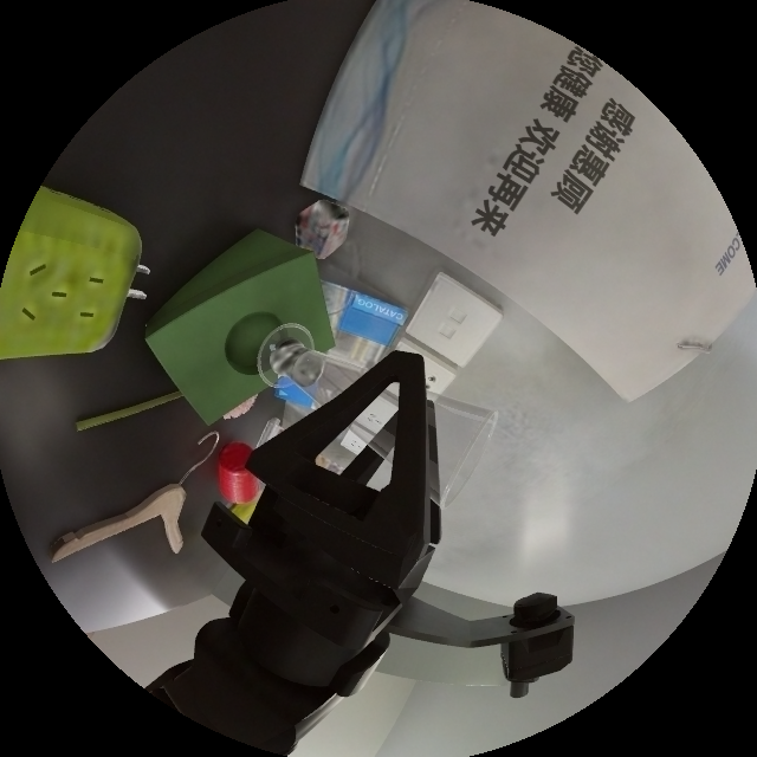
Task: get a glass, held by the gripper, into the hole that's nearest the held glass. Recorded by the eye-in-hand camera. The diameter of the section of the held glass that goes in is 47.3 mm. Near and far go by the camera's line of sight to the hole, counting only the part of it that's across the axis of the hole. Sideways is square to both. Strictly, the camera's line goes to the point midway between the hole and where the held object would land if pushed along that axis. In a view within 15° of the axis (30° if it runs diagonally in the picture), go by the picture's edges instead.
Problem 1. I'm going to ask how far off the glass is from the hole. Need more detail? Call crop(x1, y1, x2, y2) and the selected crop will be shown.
crop(200, 190, 630, 620)
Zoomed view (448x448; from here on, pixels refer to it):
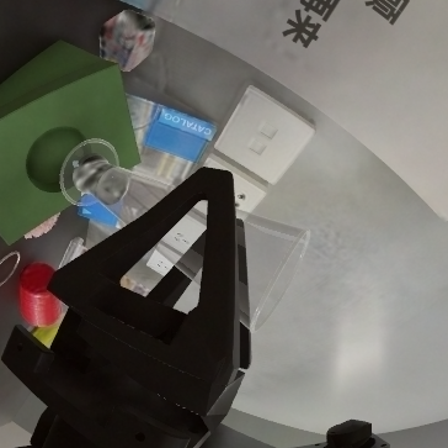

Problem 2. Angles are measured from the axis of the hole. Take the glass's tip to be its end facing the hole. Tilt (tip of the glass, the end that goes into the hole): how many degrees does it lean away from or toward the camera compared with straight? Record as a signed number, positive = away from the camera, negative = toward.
2°

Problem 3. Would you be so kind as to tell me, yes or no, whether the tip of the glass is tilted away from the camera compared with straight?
Yes

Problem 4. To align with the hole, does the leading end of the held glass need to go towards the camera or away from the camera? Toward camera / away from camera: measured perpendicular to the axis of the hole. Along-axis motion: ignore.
Towards

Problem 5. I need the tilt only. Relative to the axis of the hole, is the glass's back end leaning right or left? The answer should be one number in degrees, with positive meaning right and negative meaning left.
9
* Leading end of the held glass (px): (90, 173)
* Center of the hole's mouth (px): (60, 161)
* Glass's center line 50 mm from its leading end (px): (137, 201)
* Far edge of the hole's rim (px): (78, 181)
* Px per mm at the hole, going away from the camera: 1.2
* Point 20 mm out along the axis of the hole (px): (70, 173)
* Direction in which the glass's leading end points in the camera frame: [-0.75, -0.36, 0.55]
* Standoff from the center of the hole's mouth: 17.9 mm
